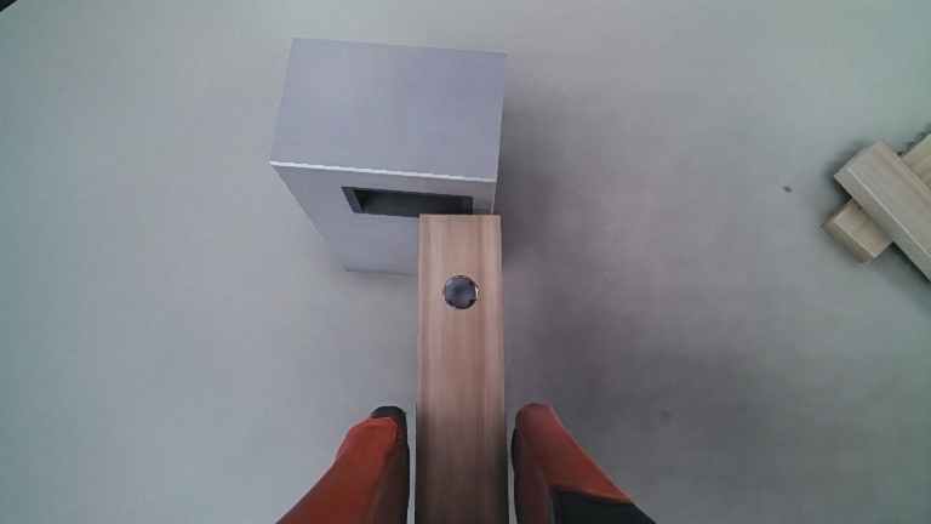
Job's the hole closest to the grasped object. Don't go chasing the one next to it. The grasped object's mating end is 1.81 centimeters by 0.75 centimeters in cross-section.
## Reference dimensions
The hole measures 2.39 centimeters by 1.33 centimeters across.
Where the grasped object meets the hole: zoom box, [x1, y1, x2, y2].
[290, 94, 720, 524]
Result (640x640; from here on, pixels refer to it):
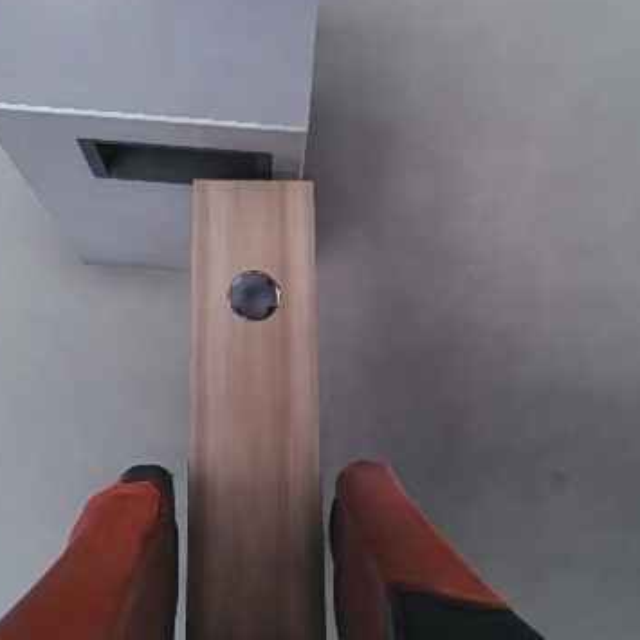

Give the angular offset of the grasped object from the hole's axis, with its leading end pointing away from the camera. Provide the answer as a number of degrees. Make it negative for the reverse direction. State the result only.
1

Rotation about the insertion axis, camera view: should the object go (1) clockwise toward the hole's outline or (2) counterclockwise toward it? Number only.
2

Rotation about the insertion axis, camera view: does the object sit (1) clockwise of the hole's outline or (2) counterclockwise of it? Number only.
1

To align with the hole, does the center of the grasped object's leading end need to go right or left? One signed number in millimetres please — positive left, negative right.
11.7

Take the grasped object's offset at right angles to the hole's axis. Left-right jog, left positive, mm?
11.7 mm

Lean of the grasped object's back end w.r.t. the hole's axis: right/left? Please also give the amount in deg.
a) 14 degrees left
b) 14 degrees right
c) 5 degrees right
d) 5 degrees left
c

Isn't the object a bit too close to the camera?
Yes

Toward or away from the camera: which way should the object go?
Away from the camera

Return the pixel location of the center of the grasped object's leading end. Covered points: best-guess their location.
(252, 188)

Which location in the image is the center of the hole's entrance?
(178, 165)

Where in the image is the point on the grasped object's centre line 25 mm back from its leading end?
(253, 349)

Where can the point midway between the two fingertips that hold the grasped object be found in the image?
(255, 523)

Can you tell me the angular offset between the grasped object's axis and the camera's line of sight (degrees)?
69

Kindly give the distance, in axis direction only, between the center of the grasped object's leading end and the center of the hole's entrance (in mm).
2.9

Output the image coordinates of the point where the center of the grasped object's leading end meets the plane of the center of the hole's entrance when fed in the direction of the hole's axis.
(254, 170)
